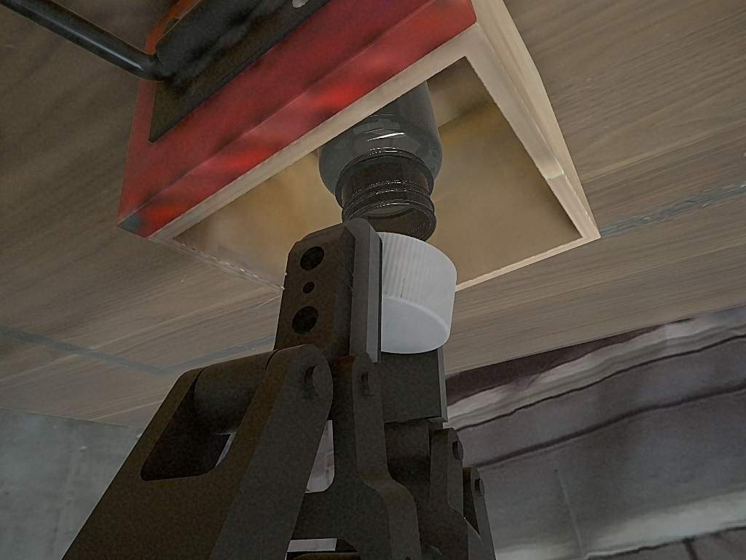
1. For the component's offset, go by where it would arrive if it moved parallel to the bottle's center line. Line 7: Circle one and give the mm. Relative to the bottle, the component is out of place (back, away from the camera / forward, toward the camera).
Forward, toward the camera, 20.0 mm
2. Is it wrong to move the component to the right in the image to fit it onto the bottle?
No
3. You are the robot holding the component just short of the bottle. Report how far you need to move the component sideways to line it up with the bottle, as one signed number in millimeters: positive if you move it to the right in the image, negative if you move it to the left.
+1.0 mm
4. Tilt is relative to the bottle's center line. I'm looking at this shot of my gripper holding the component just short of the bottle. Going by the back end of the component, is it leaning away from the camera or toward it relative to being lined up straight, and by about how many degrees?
Toward the camera, 4°
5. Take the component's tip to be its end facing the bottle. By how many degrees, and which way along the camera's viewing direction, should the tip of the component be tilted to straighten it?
4° toward the camera
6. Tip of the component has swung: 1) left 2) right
2
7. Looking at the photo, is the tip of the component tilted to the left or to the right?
To the right.
